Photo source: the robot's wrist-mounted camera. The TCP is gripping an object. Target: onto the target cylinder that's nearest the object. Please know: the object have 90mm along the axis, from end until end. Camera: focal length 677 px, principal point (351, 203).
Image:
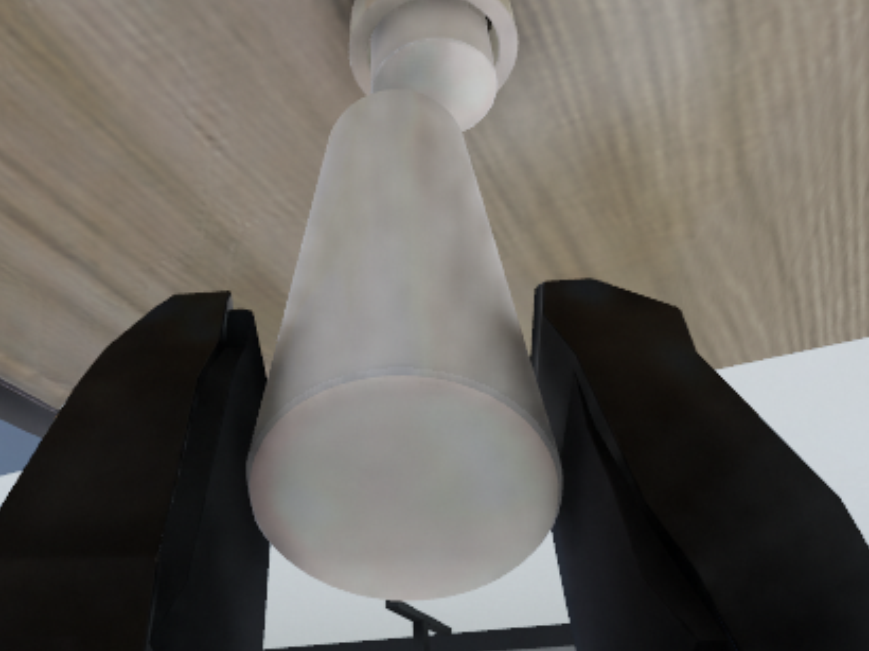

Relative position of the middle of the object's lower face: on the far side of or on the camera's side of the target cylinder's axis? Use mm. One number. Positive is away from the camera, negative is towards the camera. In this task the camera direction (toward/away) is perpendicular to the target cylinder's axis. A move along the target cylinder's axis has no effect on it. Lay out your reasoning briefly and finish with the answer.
Leading end at (395, 156), target cylinder at (433, 93)
Gap along the axis ≈ 18.0 mm
Pushed straight on, it lands at (394, 103)
Its miss has a component of 8.2 px away from the camera
Scale that way ≈ 3.48 px/mm
Offset = 8.2 / 3.48 = 2.4 mm
Answer: 2.4
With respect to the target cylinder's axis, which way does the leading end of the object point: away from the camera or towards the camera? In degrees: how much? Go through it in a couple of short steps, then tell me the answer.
If it were straight, the object would be seen about 43° from end-on
It's seen about 21° from end-on
Its rear end leans 43 - 21 = 22° towards the camera, so its leading end points away from the camera
Answer: away, 22 deg
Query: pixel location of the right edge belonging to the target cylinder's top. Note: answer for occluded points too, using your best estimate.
(498, 89)
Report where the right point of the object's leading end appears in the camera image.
(465, 152)
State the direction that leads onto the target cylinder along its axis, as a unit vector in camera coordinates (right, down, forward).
[0.03, -0.73, 0.69]
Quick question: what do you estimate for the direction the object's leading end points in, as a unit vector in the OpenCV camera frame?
[0.05, -0.42, 0.91]
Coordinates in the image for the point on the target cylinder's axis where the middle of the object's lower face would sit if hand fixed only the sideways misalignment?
(437, 146)
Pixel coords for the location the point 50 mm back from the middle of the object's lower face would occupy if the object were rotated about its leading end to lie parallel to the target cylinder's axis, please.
(399, 365)
